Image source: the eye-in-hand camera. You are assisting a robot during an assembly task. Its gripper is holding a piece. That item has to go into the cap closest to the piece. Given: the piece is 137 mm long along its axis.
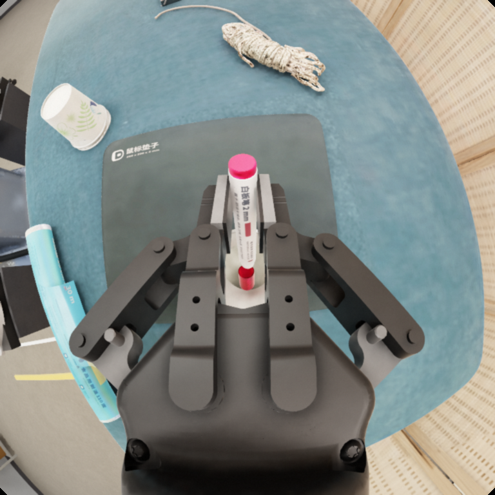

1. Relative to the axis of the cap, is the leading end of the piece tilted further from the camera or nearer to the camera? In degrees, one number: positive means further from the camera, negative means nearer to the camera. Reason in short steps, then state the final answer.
Leading end at x=247, y=267
50 mm back along its center line: x=246, y=244
If it were straight, that would be at x=246, y=237
The difference has a component of 6.7 px nearer to the camera
At about 1.07 px/mm, that's 6.7 / 1.07 = 6.3 mm
Its tail end leans asin(6.3 / 50) = 7° that way, so its leading end points further from the camera
So: 7
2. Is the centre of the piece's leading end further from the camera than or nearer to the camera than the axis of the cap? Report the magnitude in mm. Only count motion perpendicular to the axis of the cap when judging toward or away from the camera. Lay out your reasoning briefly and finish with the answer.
Leading end at x=247, y=267, cap at x=246, y=271
Gap along the axis ≈ 4.1 mm
Pushed straight in, it lands at x=248, y=269
Its miss has a component of 1.5 px further from the camera
Scale that way ≈ 0.91 px/mm
Offset = 1.5 / 0.91 = 1.6 mm
So: further, 1.6 mm
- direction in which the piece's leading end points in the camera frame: [0.02, 0.43, 0.90]
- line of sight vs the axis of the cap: 27°
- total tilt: 7°
